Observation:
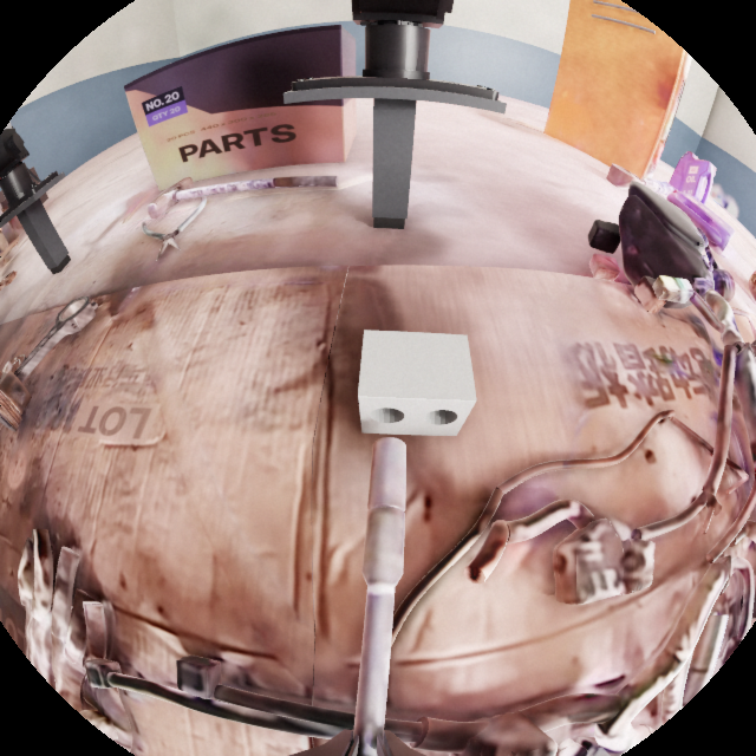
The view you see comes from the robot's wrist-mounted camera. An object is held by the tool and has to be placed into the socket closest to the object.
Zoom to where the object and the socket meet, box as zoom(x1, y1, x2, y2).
zoom(270, 400, 460, 590)
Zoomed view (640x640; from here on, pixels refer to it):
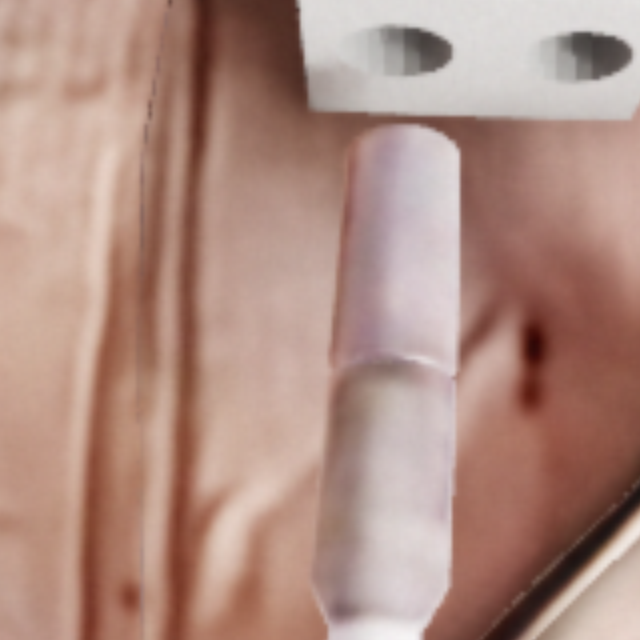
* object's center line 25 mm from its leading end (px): [396, 292]
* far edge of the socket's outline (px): [394, 76]
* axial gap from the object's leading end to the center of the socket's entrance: 16.0 mm
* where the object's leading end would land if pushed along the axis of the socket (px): [406, 64]
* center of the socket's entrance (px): [395, 52]
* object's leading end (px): [403, 153]
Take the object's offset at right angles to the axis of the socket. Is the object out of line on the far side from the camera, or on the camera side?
On the far side from the camera, 4.5 mm.
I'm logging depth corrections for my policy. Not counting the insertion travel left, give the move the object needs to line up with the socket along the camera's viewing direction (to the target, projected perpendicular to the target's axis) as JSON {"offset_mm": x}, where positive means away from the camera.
{"offset_mm": -4.5}
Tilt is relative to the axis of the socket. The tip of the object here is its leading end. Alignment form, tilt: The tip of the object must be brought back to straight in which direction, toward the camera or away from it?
The tip must be brought back 11° toward the camera.
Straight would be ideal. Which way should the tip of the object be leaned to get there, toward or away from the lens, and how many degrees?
Toward the lens, 11°
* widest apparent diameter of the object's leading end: 113 px
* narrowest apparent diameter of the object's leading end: 59 px
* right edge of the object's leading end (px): [460, 155]
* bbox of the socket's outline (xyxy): [336, 25, 453, 76]
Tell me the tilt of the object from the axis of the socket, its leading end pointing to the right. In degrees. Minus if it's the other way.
+1
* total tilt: 11°
